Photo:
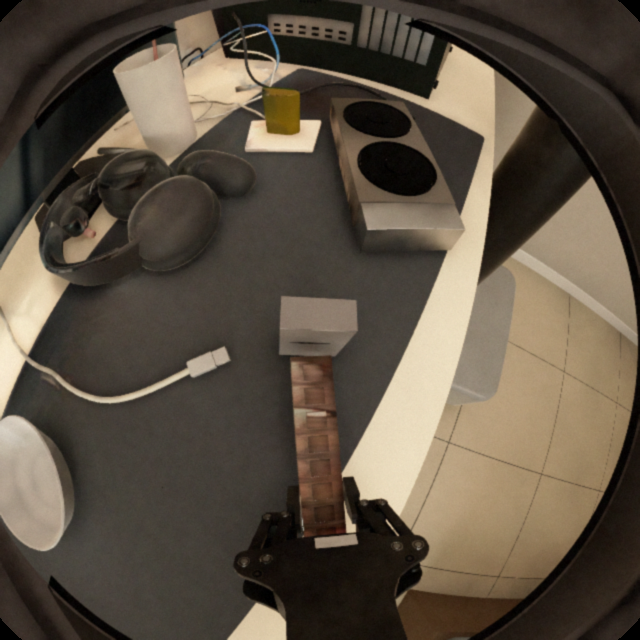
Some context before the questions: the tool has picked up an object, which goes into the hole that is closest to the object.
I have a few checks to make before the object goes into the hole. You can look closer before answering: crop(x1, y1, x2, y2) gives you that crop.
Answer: crop(180, 310, 380, 510)
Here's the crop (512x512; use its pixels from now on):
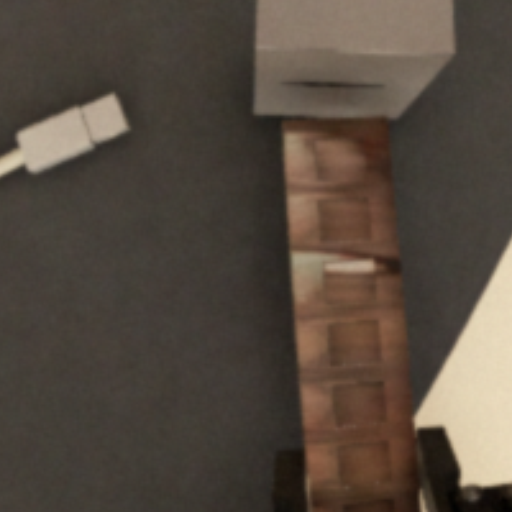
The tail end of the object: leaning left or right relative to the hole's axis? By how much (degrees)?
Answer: 4.5° right
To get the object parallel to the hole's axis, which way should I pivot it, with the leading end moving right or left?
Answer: Right
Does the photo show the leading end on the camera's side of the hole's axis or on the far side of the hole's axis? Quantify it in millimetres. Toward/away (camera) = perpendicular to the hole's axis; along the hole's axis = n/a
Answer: Can't tell exactly from this view: probably between 0.0 mm and 11.0 mm to the far side. I'd look again from closer, or from another side.
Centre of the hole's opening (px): (334, 84)
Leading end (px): (334, 118)
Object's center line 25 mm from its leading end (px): (341, 212)
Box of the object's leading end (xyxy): [281, 115, 387, 121]
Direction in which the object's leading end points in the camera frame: [-0.08, -0.94, 0.34]
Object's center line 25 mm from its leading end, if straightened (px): (334, 213)
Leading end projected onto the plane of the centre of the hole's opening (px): (335, 87)
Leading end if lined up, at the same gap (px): (334, 116)
